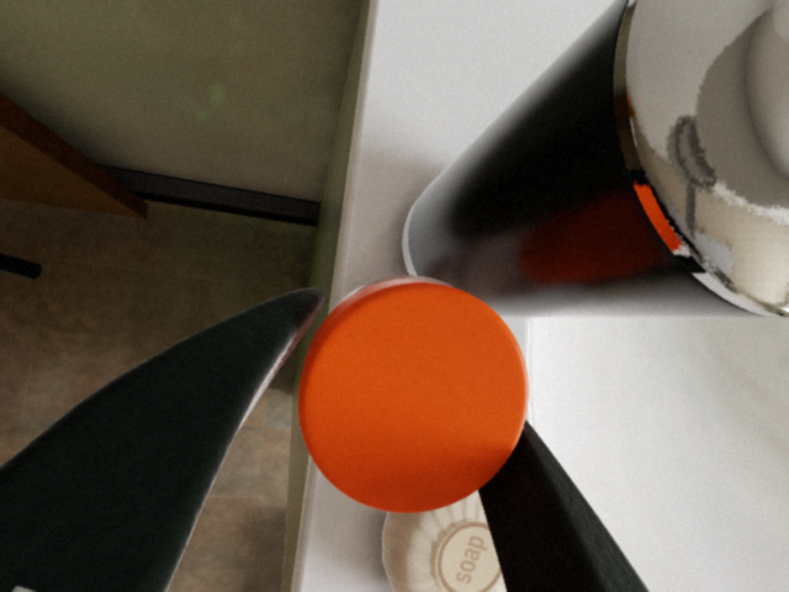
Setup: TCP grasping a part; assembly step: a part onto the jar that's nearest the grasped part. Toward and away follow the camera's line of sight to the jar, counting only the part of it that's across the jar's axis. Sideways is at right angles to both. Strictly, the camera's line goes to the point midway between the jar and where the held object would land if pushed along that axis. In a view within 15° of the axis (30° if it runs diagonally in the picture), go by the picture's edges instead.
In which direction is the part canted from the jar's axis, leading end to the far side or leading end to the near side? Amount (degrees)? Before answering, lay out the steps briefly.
Leading end at (405, 380)
10 mm back along its center line: (413, 392)
If it were straight, that would be at (416, 386)
The difference has a component of 0.2 px to the near side
At about 3.86 px/mm, that's 0.2 / 3.86 = 0.1 mm
Its rear end leans asin(0.1 / 10) = 1° that way, so its leading end points to the far side
Final answer: Far side, 1°
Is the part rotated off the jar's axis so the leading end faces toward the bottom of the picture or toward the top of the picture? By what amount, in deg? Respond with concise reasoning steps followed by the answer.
Leading end at (405, 380)
10 mm back along its center line: (413, 392)
If it were straight, that would be at (416, 386)
The difference has a component of 6.4 px toward the bottom of the picture
At about 4.11 px/mm, that's 6.4 / 4.11 = 1.6 mm
Its rear end leans asin(1.6 / 10) = 9° that way, so its leading end points toward the top of the picture
Final answer: Up, 9°
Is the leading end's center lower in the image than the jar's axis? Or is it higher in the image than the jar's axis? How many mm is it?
Lower, 7.8 mm
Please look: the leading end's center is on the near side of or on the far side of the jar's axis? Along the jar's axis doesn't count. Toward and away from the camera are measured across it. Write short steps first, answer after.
Leading end at (405, 380), jar at (417, 355)
Gap along the axis ≈ 16.1 mm
Pushed straight on, it lands at (392, 372)
Its miss has a component of 16.7 px to the near side
Scale that way ≈ 3.08 px/mm
Offset = 16.7 / 3.08 = 5.4 mm
Final answer: Near side
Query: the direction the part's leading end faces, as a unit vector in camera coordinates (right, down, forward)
[-0.16, -0.09, 0.98]
